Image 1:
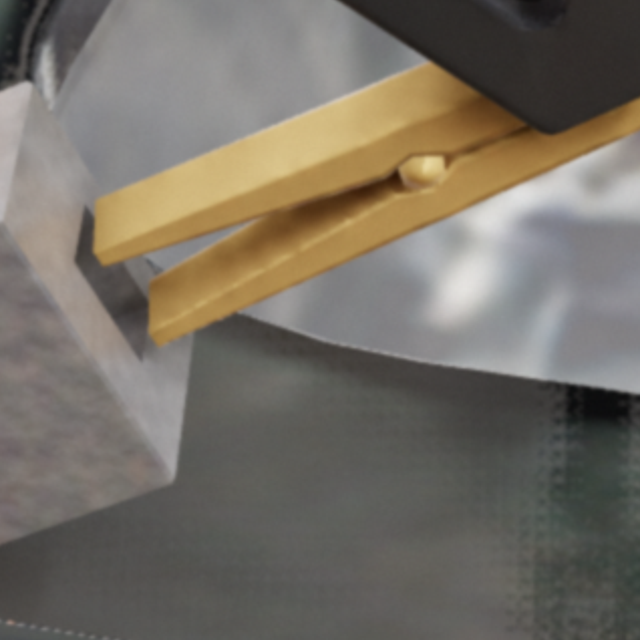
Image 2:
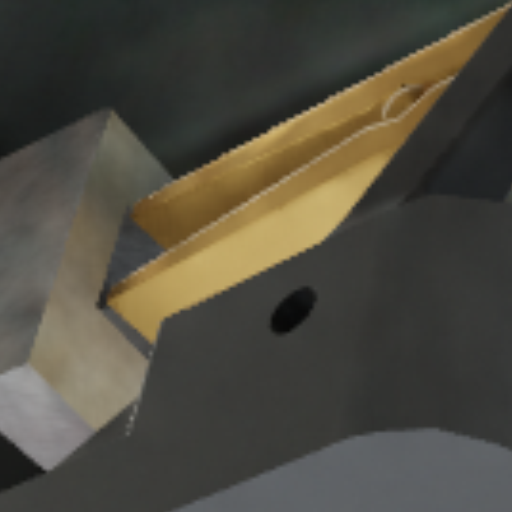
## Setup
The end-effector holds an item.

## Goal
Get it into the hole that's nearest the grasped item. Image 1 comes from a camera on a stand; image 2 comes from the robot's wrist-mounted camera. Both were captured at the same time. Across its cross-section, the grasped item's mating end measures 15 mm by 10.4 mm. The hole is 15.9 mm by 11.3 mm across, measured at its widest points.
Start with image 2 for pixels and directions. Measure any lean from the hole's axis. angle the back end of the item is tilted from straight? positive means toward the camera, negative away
+3°

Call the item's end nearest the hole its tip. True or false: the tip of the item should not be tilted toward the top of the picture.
False

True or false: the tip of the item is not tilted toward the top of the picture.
True

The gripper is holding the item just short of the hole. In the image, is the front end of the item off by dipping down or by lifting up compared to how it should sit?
down
